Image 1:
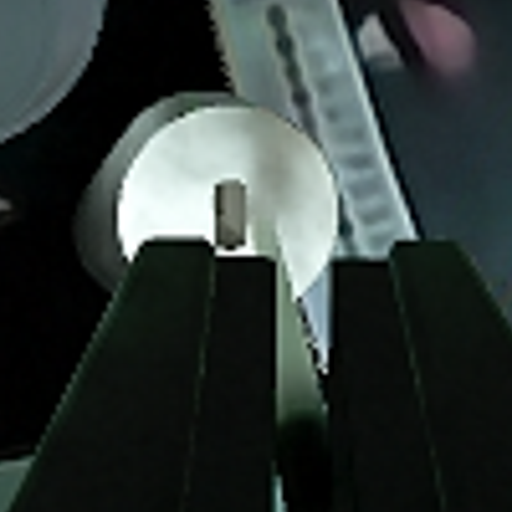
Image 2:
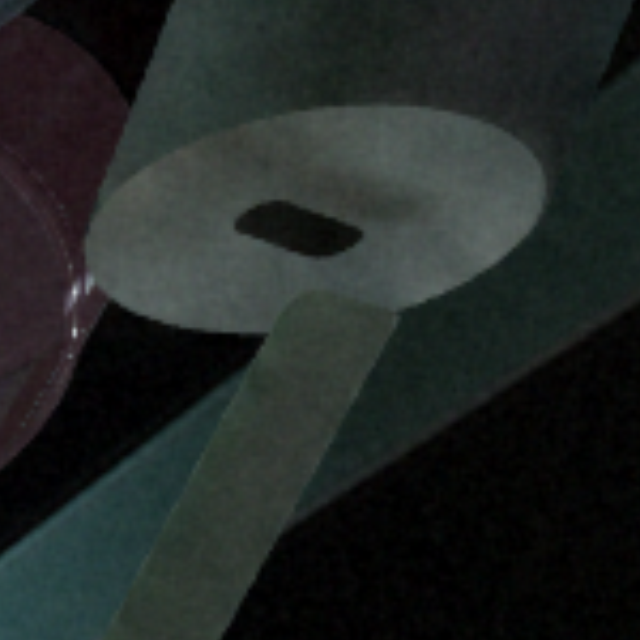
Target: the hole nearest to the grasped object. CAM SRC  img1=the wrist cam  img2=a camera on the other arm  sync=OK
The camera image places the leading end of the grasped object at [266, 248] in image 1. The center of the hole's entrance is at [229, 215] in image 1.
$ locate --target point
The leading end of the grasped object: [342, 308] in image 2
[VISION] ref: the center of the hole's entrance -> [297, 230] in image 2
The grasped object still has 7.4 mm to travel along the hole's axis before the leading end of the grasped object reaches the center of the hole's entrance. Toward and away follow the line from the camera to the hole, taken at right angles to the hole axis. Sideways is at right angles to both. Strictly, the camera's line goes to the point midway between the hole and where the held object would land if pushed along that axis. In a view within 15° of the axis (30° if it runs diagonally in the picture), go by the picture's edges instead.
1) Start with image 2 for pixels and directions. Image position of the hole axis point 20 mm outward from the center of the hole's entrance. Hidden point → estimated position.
[201, 468]
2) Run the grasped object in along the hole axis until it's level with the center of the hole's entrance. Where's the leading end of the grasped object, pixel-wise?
[380, 216]
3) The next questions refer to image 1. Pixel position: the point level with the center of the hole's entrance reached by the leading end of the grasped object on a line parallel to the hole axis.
[259, 239]
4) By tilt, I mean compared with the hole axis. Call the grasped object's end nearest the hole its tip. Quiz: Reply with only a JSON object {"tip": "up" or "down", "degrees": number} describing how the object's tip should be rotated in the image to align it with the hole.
{"tip": "up", "degrees": 3}
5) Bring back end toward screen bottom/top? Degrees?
Toward screen bottom, 3°
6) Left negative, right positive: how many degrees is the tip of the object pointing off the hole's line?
7°
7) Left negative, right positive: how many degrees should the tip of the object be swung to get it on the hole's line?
-7°
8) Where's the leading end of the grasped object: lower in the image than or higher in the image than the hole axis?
lower
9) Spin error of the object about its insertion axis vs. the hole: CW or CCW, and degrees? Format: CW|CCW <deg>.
CCW 10
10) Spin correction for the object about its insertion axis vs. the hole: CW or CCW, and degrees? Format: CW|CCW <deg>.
CW 10
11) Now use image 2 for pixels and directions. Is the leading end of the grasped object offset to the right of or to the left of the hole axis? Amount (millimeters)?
right, 5.0 mm
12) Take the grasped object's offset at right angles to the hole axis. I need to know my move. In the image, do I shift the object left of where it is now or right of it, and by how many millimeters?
Left of it, 5.0 mm
